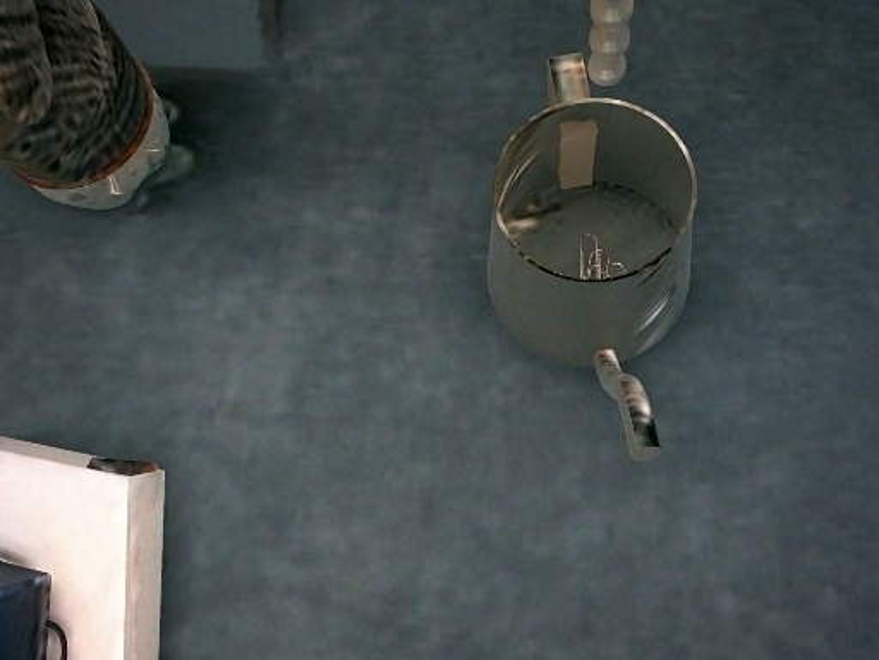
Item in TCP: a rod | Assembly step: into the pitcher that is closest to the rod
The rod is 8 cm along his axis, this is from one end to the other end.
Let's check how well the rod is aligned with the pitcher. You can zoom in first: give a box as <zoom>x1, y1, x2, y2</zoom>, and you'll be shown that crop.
<zoom>420, 0, 840, 420</zoom>
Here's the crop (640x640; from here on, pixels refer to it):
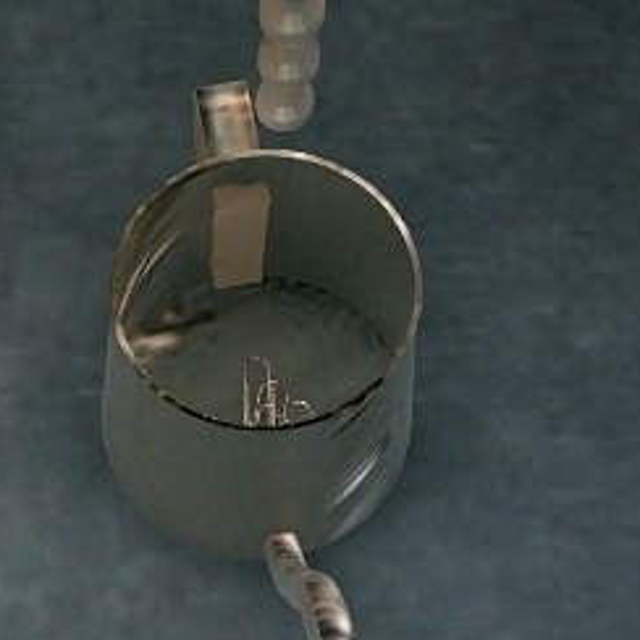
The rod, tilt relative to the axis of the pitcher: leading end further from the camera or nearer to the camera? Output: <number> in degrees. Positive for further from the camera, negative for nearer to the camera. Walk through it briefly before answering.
If it were straight, the rod would be seen about 33° from end-on
It's seen about 26° from end-on
Its tail end leans 33 - 26 = 7° nearer to the camera, so its leading end points further from the camera
So: 7
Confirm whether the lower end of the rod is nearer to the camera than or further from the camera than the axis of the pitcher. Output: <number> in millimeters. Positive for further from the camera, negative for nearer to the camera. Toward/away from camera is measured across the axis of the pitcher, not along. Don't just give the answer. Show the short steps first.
Leading end at (284, 106), pitcher at (263, 286)
Gap along the axis ≈ 26.7 mm
Pushed straight in, it lands at (278, 178)
Its miss has a component of 108.6 px further from the camera
Scale that way ≈ 4.36 px/mm
Offset = 108.6 / 4.36 = 24.9 mm
So: 24.9
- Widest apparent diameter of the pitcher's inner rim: 298 px
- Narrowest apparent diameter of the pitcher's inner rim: 268 px
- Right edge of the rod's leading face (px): (312, 107)
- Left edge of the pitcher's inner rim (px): (115, 279)
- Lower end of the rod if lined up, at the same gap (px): (267, 223)
